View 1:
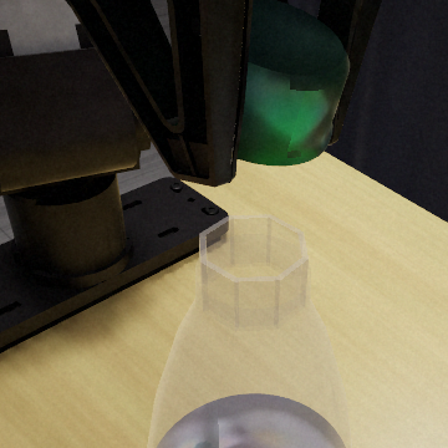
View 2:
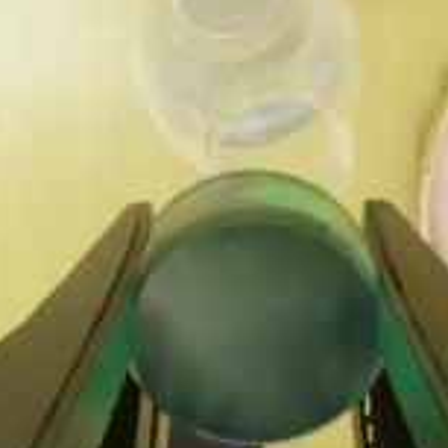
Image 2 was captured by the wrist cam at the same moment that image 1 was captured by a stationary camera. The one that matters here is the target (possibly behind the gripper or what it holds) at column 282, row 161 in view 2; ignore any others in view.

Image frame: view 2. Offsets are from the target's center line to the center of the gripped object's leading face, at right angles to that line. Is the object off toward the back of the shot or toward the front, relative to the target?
Toward the back
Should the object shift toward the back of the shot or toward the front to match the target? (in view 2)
Toward the front
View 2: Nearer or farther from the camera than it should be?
farther
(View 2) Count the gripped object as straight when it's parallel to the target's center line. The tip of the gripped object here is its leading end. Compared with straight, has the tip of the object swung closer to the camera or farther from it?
farther
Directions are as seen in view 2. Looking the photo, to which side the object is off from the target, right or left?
Left
